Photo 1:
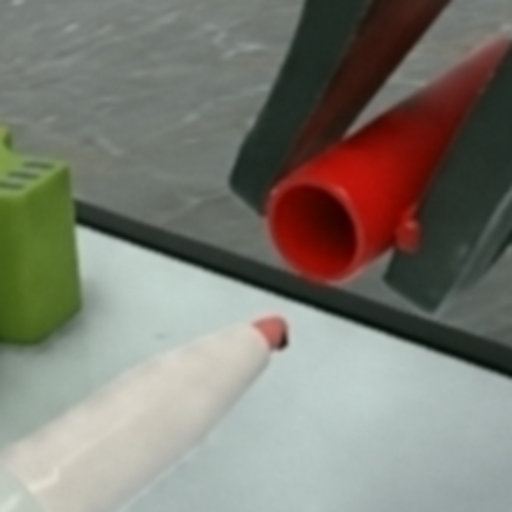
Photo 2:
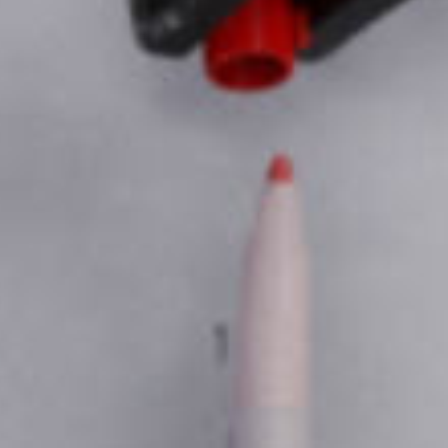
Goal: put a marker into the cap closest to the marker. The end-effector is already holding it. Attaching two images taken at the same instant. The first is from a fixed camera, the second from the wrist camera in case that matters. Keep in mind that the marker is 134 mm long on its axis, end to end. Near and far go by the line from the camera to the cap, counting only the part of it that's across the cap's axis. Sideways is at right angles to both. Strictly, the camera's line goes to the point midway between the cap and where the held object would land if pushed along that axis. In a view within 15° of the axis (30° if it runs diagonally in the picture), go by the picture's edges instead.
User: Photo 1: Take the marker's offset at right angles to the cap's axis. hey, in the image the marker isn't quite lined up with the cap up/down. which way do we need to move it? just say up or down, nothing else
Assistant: up

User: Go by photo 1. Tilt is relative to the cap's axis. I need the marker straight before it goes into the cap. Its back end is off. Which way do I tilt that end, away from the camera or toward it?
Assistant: Toward the camera.

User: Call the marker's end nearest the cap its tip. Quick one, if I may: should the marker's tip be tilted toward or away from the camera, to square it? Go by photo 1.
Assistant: Away

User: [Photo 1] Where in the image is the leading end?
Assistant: (284, 323)

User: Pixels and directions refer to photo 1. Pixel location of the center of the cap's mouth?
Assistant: (314, 230)

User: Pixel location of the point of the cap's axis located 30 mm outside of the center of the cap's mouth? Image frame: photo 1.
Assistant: (111, 374)

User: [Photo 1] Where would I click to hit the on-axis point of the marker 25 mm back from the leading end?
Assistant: (81, 470)

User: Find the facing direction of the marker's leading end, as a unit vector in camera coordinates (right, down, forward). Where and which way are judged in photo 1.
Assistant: [0.67, -0.33, 0.67]

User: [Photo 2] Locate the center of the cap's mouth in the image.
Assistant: (250, 71)

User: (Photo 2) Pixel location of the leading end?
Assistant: (281, 156)

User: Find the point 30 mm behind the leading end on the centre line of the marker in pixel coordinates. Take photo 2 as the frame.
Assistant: (271, 392)

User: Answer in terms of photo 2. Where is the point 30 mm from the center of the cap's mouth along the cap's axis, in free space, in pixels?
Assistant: (267, 295)

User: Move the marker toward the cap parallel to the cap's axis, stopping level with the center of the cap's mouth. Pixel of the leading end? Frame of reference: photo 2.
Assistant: (275, 85)

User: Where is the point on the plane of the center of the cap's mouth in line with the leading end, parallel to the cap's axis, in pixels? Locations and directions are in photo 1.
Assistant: (346, 276)

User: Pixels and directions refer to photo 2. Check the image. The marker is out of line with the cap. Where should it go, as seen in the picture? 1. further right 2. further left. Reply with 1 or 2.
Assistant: 2

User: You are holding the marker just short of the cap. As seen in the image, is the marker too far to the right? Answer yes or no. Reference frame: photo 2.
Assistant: Yes

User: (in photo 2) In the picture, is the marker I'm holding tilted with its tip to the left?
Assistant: No

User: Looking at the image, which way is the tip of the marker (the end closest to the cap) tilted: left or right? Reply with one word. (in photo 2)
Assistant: right
